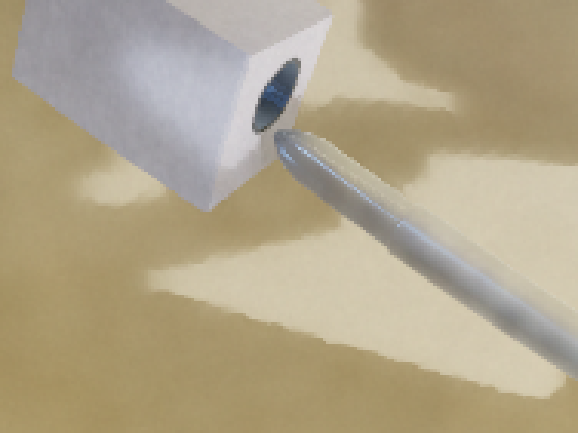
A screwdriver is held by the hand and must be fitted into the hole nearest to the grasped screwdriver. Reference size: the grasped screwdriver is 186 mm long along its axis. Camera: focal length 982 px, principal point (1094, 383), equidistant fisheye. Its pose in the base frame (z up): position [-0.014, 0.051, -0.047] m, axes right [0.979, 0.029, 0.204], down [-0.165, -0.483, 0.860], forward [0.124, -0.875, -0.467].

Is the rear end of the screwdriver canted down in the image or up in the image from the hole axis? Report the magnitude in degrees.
Down, 4°
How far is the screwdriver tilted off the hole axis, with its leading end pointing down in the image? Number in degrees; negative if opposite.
-4
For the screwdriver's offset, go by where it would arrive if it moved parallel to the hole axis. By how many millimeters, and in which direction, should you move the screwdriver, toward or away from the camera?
1.8 mm toward the camera
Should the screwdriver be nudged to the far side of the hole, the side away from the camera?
No
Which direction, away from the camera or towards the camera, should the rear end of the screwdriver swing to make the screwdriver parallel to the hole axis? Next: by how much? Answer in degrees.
Away, 4°
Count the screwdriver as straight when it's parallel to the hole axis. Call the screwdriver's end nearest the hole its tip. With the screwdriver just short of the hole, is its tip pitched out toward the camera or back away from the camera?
Back away from the camera
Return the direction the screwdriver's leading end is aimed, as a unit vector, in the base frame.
[-0.70, 0.57, -0.43]
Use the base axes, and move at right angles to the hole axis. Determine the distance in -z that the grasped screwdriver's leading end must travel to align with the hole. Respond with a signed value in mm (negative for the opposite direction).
+1.8
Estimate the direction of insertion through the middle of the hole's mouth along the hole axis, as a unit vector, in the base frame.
[-0.72, 0.61, -0.34]
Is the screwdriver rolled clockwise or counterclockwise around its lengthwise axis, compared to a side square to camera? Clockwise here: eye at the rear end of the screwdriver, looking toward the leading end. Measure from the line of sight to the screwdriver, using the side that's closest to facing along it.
Counterclockwise
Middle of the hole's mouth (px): (276, 95)
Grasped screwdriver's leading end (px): (275, 134)
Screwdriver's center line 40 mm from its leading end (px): (526, 312)
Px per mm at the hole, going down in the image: 8.6
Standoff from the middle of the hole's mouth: 1.9 mm
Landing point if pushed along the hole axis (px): (264, 126)
